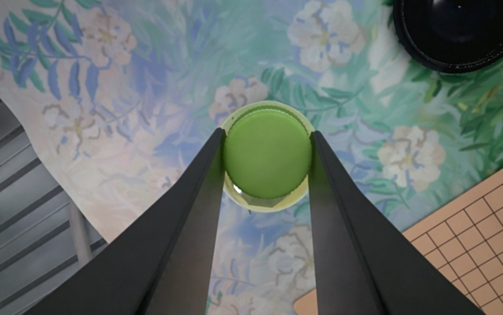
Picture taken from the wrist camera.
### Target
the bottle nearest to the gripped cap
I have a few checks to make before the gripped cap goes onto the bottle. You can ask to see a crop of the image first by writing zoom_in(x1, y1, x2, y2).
zoom_in(130, 0, 370, 240)
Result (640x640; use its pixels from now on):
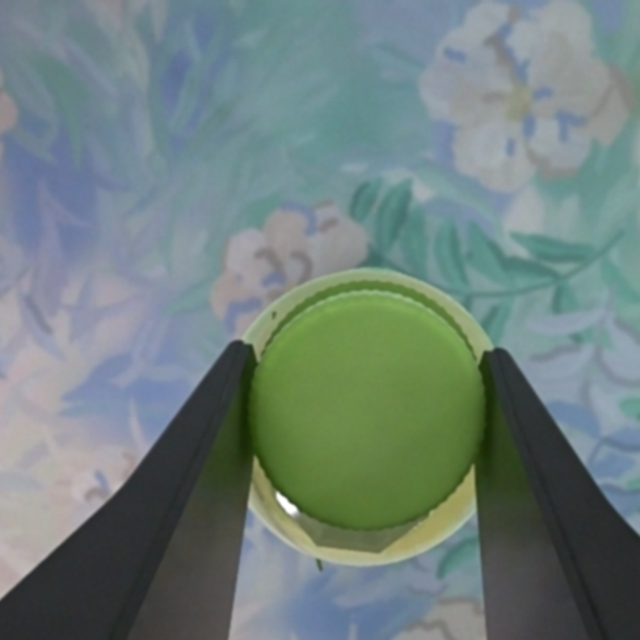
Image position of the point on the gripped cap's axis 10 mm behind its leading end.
(366, 407)
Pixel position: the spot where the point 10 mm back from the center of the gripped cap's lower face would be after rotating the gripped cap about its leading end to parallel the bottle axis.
(365, 406)
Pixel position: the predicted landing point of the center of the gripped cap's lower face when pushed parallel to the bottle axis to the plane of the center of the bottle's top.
(367, 385)
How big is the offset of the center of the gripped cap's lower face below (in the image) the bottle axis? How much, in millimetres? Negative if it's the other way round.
-15
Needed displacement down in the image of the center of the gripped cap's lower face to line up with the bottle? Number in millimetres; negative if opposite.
15
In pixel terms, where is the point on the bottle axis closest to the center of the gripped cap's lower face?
(354, 495)
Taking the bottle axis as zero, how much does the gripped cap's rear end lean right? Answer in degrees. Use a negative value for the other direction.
1
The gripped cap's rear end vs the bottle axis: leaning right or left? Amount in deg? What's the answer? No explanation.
1° right
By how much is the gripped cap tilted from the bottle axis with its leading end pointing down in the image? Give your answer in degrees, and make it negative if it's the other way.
-1
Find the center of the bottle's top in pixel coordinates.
(356, 476)
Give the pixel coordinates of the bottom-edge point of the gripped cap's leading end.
(365, 506)
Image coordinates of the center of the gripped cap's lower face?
(366, 395)
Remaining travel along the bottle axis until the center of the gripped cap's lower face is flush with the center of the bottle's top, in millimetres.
Unclear when looking along the axis: about 9 to 24 mm. A look from the side would help.
